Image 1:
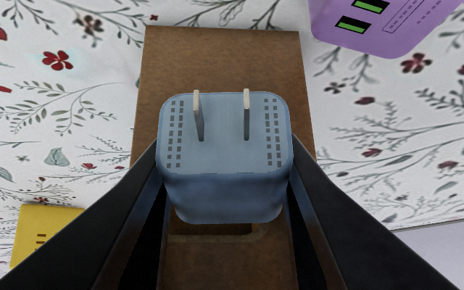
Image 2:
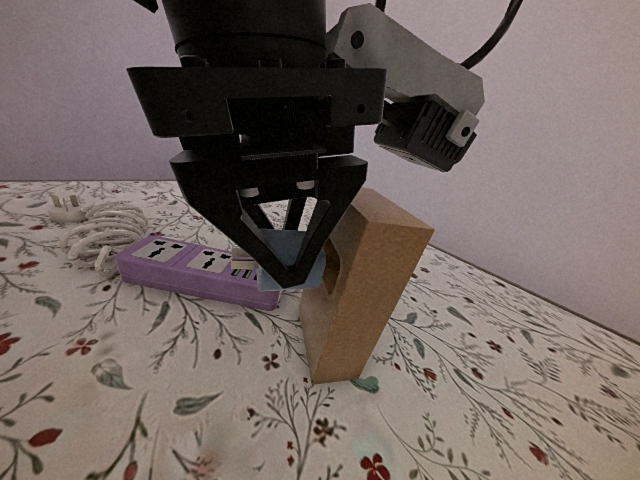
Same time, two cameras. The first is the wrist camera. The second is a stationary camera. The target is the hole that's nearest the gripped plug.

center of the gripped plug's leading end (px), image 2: (315, 258)
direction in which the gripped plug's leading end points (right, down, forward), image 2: [0.93, 0.04, 0.37]
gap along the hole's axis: 7.7 mm
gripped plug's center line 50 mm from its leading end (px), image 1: (222, 109)
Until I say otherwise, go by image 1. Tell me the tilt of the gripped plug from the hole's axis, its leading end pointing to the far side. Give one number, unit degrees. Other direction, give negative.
+1
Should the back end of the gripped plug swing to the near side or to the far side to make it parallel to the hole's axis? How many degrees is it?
far side, 1°
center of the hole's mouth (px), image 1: (208, 196)
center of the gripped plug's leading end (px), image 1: (228, 186)
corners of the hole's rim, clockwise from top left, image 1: (159, 161), (257, 162), (261, 235), (153, 235)
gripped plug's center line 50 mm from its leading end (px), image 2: (239, 258)
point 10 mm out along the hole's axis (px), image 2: (314, 262)
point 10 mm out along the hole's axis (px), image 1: (209, 186)
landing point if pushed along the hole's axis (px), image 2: (325, 259)
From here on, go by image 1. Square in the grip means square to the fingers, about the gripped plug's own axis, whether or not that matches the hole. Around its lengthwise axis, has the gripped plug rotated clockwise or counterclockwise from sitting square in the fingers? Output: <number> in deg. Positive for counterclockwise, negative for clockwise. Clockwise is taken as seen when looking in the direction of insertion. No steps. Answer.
0
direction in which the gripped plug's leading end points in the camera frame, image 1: [0.02, 0.49, 0.87]
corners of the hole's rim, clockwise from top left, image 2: (326, 231), (342, 262), (330, 300), (317, 264)
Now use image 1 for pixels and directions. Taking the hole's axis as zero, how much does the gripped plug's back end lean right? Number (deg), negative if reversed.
-6
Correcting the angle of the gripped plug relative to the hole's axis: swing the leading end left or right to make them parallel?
left
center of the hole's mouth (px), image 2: (328, 263)
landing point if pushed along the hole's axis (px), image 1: (227, 194)
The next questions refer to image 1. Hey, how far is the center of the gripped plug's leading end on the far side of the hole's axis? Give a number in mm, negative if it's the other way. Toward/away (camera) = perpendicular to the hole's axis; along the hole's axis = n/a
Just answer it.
+1.7
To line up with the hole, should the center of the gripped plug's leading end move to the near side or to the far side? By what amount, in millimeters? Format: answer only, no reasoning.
near side, 1.7 mm
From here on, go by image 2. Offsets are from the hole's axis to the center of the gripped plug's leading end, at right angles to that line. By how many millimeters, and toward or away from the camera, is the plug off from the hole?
6.3 mm away from the camera.
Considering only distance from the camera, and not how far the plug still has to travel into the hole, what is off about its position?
It is too far from the camera
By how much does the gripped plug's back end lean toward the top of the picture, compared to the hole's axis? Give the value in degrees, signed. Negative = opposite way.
-3
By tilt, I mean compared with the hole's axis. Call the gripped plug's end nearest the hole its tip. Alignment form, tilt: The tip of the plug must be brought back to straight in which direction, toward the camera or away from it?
The tip must be brought back 5° toward the camera.
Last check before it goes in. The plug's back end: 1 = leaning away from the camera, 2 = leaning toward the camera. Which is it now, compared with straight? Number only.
2
